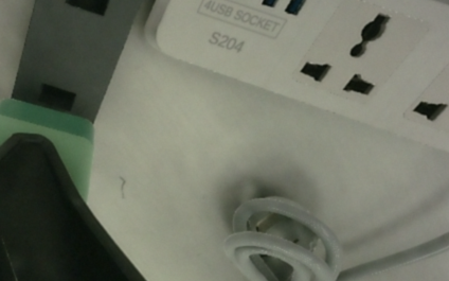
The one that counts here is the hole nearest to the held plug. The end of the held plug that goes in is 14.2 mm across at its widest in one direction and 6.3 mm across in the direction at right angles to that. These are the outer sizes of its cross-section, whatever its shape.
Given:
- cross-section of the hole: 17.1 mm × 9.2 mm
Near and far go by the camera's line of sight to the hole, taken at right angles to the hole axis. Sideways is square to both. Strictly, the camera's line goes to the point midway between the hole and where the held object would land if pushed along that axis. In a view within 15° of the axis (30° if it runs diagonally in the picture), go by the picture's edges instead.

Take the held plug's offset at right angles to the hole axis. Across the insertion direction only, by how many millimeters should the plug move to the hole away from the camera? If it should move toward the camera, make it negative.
-6.5 mm
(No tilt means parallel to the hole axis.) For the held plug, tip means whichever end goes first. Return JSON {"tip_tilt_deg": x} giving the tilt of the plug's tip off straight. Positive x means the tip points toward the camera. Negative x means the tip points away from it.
{"tip_tilt_deg": 14}
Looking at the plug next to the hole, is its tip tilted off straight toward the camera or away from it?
Its tip is tilted off toward the camera.
